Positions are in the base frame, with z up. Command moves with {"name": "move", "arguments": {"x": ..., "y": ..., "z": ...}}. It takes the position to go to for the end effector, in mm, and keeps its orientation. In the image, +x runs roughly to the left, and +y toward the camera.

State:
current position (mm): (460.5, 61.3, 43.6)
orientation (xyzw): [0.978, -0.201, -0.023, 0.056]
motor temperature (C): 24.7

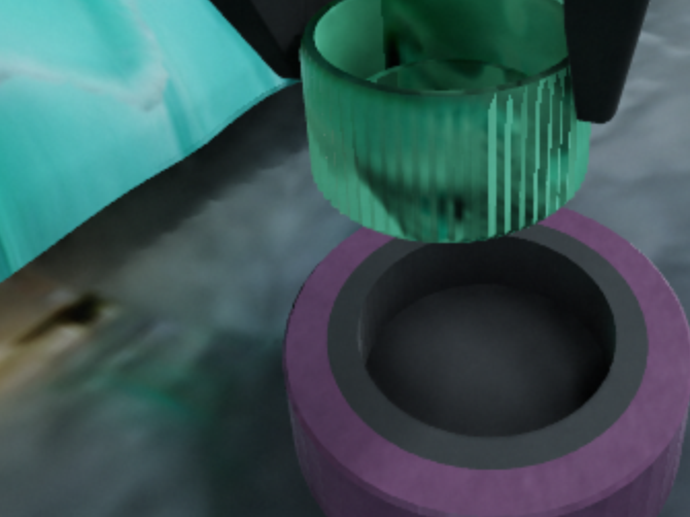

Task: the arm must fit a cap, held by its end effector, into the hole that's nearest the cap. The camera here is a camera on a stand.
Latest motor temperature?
24.7 C
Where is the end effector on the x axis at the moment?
460.5 mm
